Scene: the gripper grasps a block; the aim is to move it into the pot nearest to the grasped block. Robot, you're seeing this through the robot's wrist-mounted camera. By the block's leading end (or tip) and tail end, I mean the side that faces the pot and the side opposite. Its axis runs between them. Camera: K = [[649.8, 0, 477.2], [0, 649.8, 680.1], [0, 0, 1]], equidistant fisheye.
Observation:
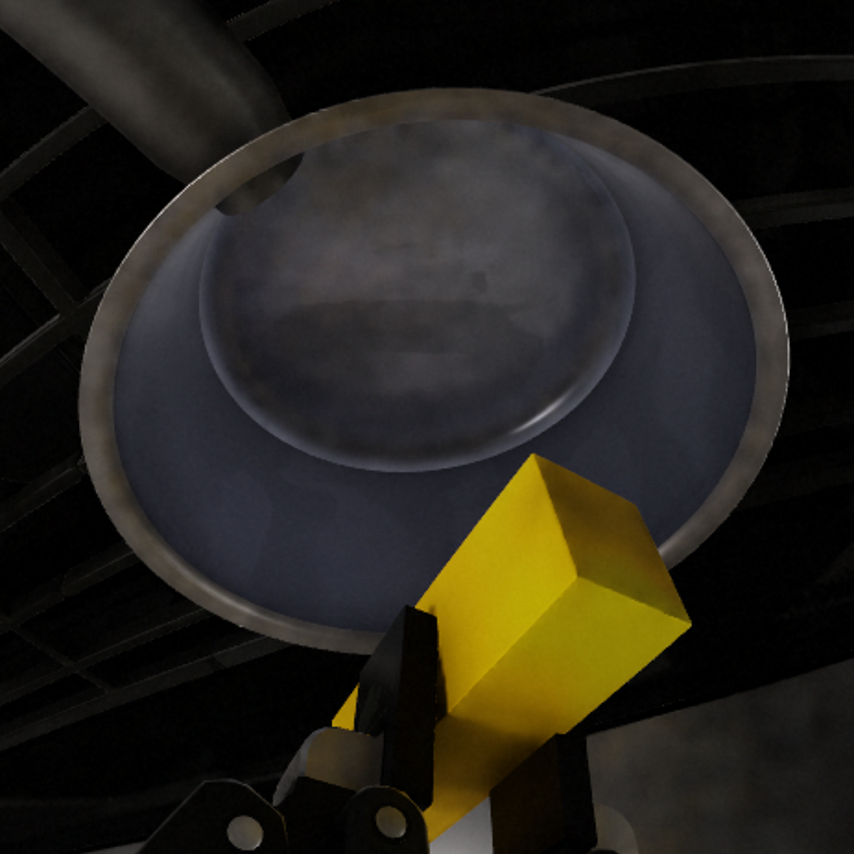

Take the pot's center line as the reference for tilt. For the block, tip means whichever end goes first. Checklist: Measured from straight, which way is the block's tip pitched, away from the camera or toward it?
The tip is pitched 7° away from the camera.
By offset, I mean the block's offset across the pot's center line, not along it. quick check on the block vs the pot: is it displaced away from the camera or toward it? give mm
away from the camera, 14 mm
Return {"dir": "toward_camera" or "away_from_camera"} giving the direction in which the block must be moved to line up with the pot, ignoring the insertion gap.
{"dir": "toward_camera"}
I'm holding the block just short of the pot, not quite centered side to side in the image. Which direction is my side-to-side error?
Leftward.
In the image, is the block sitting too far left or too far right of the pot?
Left
